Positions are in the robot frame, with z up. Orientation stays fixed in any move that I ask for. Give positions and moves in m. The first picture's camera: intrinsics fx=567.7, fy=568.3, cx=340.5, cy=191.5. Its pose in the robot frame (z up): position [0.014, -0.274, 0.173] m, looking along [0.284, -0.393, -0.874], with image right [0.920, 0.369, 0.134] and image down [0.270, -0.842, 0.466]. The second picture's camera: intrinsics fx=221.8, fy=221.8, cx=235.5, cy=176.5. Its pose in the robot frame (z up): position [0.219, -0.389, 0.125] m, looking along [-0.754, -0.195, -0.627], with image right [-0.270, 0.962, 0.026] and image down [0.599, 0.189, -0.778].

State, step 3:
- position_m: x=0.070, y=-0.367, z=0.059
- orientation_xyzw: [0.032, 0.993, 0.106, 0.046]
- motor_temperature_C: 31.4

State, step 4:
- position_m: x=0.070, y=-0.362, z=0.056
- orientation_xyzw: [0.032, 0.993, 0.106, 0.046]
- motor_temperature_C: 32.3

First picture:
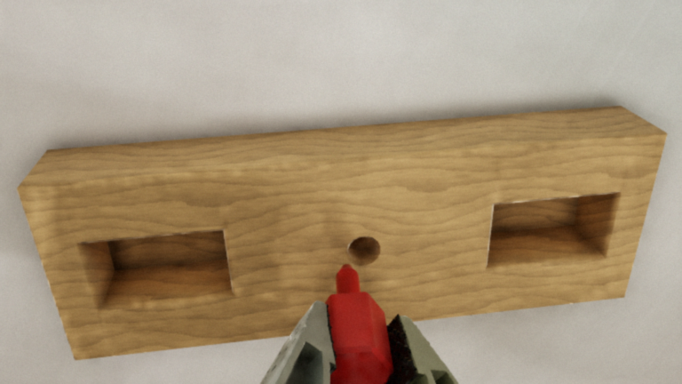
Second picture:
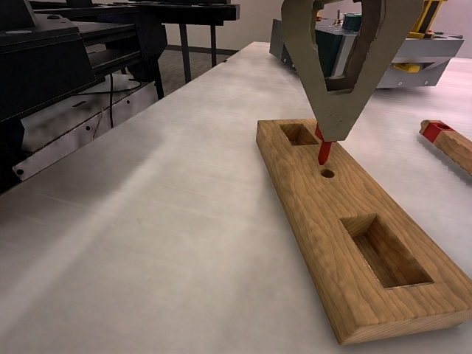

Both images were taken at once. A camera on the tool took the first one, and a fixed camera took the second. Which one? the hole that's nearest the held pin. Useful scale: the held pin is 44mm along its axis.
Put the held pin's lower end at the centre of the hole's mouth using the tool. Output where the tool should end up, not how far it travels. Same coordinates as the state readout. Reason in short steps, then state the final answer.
Now at x=0.070, y=-0.362, z=0.056
Move by x=0.004, y=0.005, z=-0.004
x: 0.070 + 0.004 = 0.074
y: -0.362 + 0.005 = -0.357
z: 0.056 - 0.004 = 0.052
So: x=0.074, y=-0.357, z=0.052
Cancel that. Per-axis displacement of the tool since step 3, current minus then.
x=0.000, y=0.005, z=-0.003
